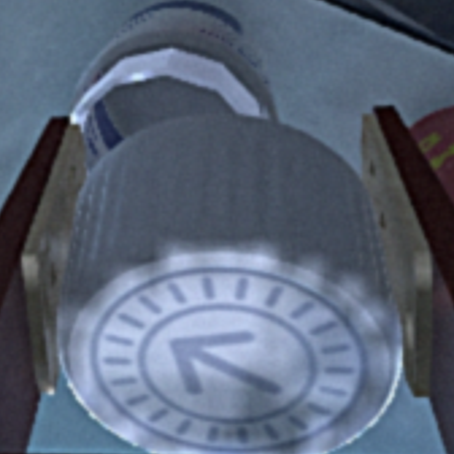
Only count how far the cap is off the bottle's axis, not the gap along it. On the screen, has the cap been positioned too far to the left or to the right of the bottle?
It has been positioned too far to the right.
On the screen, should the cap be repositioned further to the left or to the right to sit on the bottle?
It should be repositioned further to the left.
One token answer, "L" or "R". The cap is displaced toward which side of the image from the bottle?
R
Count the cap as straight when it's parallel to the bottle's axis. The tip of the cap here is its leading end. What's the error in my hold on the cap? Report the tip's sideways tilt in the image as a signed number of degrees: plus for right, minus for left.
-3°
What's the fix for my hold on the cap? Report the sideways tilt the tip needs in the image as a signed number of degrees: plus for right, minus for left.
3°
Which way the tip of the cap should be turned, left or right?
It should be turned to the right.
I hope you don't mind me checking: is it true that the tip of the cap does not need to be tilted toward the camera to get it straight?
Yes
